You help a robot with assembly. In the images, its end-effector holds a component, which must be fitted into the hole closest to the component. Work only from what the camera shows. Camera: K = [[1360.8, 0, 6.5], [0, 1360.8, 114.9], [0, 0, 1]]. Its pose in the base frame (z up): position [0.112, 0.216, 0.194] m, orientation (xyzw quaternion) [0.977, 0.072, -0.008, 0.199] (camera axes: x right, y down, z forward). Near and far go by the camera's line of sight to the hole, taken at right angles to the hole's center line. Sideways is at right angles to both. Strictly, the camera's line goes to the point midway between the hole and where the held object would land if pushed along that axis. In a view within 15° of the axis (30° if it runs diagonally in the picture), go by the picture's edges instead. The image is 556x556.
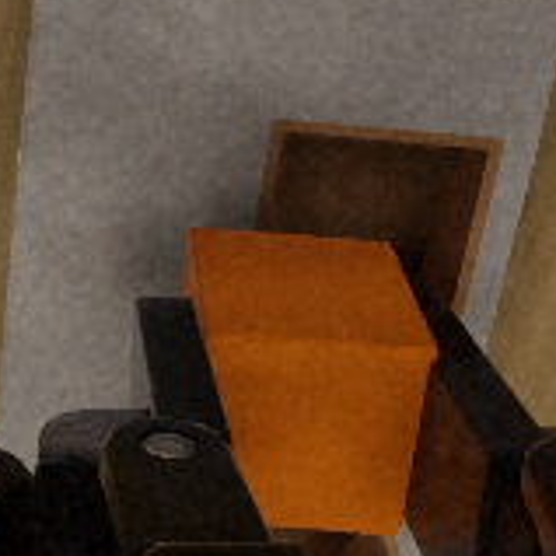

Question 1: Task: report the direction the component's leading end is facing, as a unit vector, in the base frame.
[0.00, -0.01, -1.00]
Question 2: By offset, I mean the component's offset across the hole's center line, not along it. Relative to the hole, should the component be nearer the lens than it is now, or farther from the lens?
Nearer
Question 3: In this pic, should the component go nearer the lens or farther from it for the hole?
Nearer
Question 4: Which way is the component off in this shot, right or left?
It's off to the left.
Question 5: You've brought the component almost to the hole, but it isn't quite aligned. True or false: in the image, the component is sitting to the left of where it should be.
True
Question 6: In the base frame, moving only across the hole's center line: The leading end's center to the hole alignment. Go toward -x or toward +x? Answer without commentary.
+x
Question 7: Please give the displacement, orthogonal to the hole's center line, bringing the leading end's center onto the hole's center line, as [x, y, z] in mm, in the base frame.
[11.9, 10.0, 0.0]
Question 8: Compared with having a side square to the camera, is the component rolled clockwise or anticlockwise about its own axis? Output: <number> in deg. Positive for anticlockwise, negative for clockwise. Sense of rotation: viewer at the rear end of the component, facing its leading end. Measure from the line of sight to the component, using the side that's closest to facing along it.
-20
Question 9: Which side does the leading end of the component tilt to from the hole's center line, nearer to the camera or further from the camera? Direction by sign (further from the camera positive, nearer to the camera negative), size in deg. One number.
0
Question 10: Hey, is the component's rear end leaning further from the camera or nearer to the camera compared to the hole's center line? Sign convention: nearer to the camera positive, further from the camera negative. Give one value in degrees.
0
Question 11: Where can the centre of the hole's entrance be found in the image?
[367, 232]
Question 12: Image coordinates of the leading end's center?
[275, 320]
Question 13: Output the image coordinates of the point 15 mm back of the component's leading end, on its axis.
[292, 384]
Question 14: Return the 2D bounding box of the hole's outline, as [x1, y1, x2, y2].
[253, 131, 489, 328]
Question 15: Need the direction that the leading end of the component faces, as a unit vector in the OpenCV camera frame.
[0.05, -0.38, 0.92]
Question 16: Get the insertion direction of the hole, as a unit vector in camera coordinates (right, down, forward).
[0.04, -0.39, 0.92]
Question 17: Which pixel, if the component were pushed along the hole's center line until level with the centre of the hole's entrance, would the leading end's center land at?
[266, 283]
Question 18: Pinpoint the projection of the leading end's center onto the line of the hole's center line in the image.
[382, 267]
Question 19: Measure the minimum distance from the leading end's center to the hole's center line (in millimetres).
15.5
